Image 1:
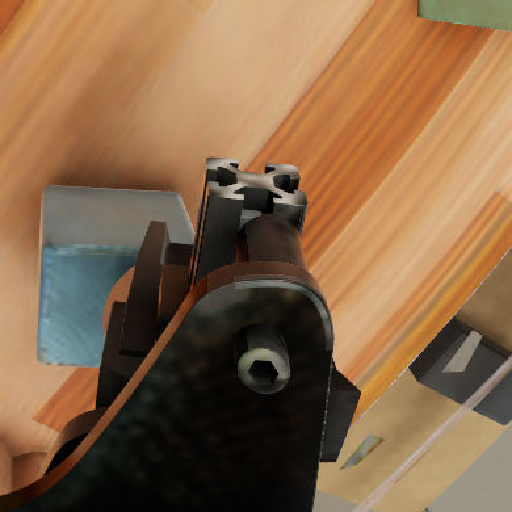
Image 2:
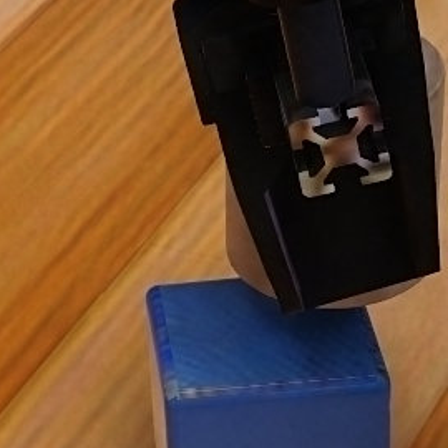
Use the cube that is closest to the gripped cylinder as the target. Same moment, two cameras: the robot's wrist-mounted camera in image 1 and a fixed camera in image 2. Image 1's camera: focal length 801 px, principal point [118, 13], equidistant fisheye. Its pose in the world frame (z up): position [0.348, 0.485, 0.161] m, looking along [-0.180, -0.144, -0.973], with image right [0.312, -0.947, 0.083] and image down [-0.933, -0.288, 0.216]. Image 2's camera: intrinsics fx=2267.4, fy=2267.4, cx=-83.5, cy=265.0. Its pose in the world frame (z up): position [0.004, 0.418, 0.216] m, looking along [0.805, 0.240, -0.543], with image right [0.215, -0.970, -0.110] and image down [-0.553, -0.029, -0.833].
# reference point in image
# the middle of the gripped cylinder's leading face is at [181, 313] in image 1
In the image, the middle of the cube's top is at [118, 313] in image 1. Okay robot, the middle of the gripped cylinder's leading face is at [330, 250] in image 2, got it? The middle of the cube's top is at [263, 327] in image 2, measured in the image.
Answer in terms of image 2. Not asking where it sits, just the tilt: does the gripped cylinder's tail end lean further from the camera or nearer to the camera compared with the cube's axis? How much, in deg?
Nearer, 1°

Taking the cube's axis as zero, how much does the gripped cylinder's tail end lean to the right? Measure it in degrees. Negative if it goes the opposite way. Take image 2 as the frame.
2

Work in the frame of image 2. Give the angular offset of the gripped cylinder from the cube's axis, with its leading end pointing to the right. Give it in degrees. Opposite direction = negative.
-2

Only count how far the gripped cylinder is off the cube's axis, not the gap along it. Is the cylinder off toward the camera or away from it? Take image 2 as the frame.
away

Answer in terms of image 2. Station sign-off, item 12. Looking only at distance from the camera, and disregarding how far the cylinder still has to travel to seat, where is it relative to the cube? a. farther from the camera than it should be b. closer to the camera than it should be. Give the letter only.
a
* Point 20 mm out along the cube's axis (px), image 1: [128, 376]
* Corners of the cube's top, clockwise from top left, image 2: [144, 282], [353, 260], [391, 377], [166, 399]
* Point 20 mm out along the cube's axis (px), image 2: [259, 207]
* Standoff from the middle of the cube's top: 8.0 mm
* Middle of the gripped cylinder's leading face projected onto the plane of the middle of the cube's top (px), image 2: [330, 297]
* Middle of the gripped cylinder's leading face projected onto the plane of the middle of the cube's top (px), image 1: [174, 290]

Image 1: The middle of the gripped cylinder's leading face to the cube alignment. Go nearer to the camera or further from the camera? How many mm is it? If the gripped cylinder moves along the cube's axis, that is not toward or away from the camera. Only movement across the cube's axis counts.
Further, 2.7 mm

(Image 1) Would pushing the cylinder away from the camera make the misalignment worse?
No
